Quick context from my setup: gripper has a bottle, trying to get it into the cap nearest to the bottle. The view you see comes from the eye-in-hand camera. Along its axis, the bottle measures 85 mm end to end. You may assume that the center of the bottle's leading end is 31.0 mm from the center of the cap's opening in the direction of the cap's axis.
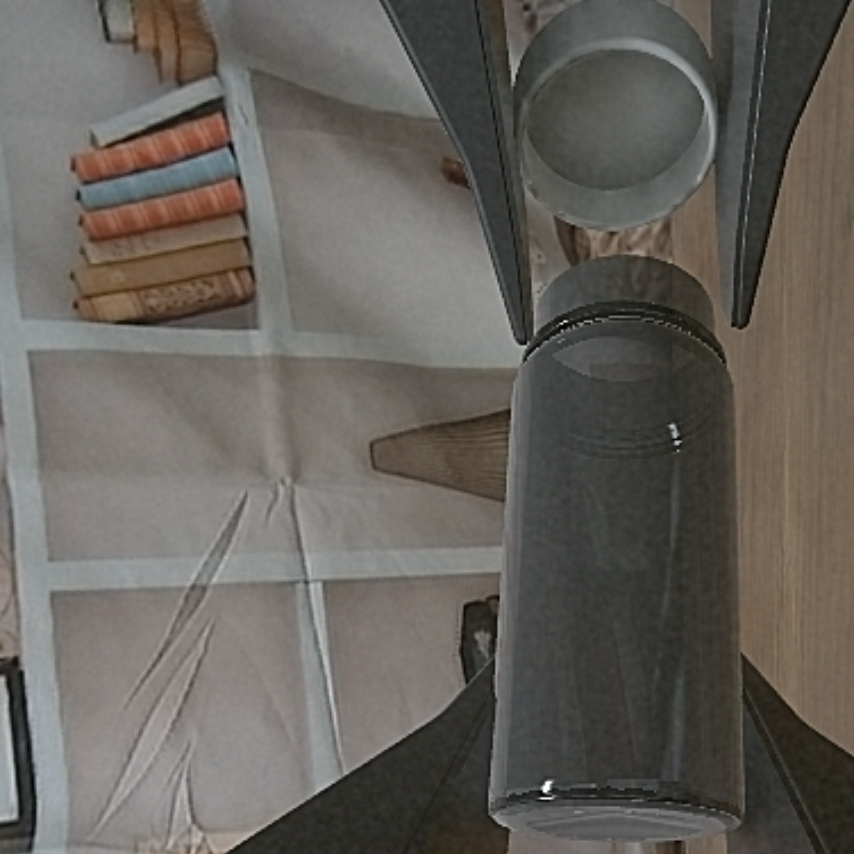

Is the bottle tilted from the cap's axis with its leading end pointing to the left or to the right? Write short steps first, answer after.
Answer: Leading end at (624, 324)
50 mm back along its center line: (619, 595)
If it were straight, that would be at (643, 589)
The difference has a component of 24.4 px to the left
At about 6.6 px/mm, that's 24.4 / 6.6 = 3.7 mm
Its back end leans asin(3.7 / 50) = 4° that way, so its leading end points to the right
Answer: right
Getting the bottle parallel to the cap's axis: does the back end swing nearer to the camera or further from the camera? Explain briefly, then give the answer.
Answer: Leading end at (624, 324)
50 mm back along its center line: (619, 595)
If it were straight, that would be at (643, 589)
The difference has a component of 5.0 px further from the camera
At about 2.94 px/mm, that's 5.0 / 2.94 = 1.7 mm
Its back end leans asin(1.7 / 50) = 2° that way, so its leading end points nearer to the camera
Answer: nearer
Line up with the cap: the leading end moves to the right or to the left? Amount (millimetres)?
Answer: 0.8 mm right
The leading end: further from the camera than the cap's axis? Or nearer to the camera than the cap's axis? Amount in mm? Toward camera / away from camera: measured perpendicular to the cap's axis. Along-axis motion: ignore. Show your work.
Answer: Leading end at (624, 324), cap at (616, 147)
Gap along the axis ≈ 31.0 mm
Pushed straight in, it lands at (614, 187)
Its miss has a component of 39.7 px further from the camera
Scale that way ≈ 5.09 px/mm
Offset = 39.7 / 5.09 = 7.8 mm
Answer: 7.8 mm further
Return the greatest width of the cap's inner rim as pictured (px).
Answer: 188
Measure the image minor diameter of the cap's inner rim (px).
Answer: 170
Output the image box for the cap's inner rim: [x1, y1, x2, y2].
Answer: [523, 51, 709, 225]
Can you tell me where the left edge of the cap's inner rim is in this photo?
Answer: (524, 158)
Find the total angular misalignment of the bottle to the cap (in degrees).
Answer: 5
